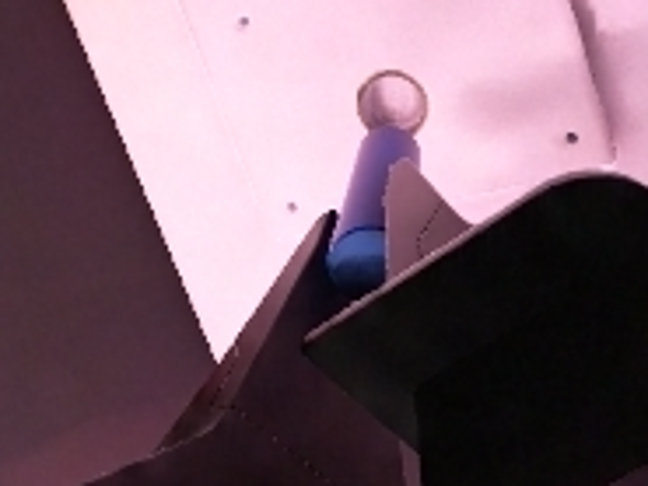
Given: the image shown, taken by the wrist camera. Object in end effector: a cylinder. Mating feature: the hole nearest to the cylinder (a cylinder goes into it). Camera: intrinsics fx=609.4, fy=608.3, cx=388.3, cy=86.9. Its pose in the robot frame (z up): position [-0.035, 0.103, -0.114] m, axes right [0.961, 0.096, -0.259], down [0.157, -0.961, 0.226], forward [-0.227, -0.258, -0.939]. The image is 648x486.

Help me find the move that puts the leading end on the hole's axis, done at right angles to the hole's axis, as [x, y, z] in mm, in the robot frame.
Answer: [-7.9, 2.8, 0.0]

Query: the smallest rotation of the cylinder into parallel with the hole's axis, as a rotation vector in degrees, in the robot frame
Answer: [-2, -12, 0]

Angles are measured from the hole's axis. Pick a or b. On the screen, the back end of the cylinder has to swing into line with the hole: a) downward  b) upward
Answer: b

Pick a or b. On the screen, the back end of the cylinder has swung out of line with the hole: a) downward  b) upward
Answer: a

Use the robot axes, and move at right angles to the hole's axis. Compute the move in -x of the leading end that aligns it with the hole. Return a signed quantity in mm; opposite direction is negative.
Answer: +7.9

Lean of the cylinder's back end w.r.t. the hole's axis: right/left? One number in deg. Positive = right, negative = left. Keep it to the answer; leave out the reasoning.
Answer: +12

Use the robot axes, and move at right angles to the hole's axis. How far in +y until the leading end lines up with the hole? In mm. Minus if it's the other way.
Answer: +2.8

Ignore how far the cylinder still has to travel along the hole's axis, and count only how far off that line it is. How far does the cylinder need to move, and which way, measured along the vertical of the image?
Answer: 3.5 mm toward the top

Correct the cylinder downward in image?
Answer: No
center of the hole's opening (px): (392, 106)
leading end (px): (389, 155)
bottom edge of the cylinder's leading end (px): (389, 184)
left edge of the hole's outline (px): (362, 104)
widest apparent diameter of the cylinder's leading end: 63 px
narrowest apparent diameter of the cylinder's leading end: 58 px
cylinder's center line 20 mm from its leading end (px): (383, 191)
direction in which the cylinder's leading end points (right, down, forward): [0.06, -0.28, 0.96]

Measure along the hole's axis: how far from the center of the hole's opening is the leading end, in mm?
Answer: Unclear at this size: roughly 24 to 43 mm. A closer look would help.
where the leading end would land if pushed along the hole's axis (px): (417, 119)
